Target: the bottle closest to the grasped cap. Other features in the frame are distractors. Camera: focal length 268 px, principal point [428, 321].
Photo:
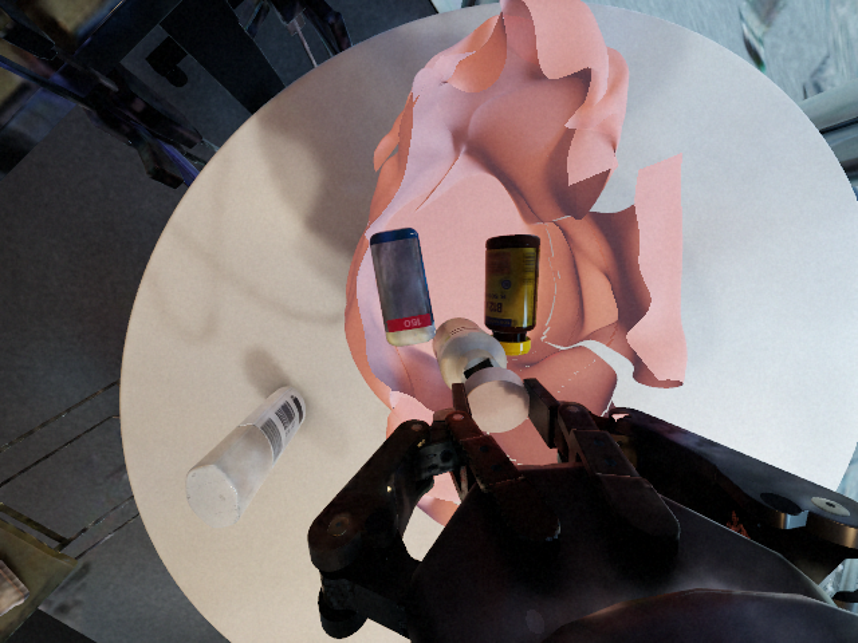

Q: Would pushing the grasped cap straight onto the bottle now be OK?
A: No. Tilt the grasped cap's back end 6° right and 12° up in the image, pivoting on its leading end. Then push it straight on.
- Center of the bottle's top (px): [482, 377]
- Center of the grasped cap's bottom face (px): [492, 393]
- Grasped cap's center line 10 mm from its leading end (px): [495, 404]
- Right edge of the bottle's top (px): [502, 376]
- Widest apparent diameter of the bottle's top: 42 px
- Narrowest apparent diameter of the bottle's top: 39 px
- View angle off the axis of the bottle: 28°
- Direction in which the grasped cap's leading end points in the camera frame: [0.03, -0.39, 0.92]
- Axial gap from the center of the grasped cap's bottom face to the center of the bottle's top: 26.4 mm
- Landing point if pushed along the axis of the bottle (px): [480, 376]
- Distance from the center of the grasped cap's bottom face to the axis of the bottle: 1.0 mm
